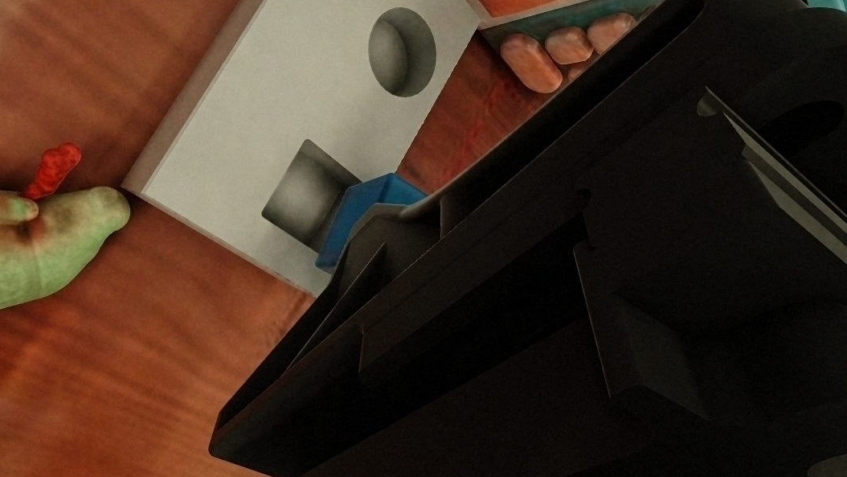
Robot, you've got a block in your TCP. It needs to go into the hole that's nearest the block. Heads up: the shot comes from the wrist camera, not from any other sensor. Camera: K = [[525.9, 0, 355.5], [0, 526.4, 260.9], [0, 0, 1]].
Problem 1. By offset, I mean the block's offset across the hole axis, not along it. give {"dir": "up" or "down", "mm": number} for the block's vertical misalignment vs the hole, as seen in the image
{"dir": "down", "mm": 11.9}
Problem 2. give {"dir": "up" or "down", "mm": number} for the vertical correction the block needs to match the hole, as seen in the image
{"dir": "up", "mm": 11.9}
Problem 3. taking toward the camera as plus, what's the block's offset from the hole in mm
-15.9 mm
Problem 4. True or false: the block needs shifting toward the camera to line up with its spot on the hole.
True
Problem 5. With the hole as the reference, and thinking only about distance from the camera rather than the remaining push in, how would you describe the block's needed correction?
Closer to the camera
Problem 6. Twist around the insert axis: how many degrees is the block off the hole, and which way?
4°, counterclockwise
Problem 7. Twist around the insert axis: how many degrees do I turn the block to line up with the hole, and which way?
4°, clockwise
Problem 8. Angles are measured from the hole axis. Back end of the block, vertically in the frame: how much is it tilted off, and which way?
11°, up
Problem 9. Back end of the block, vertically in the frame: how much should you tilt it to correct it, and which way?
11°, down
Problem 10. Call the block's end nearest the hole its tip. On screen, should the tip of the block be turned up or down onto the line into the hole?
up
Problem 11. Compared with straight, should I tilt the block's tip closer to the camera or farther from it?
Closer to the camera.
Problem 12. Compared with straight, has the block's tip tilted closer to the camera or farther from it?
Farther from the camera.
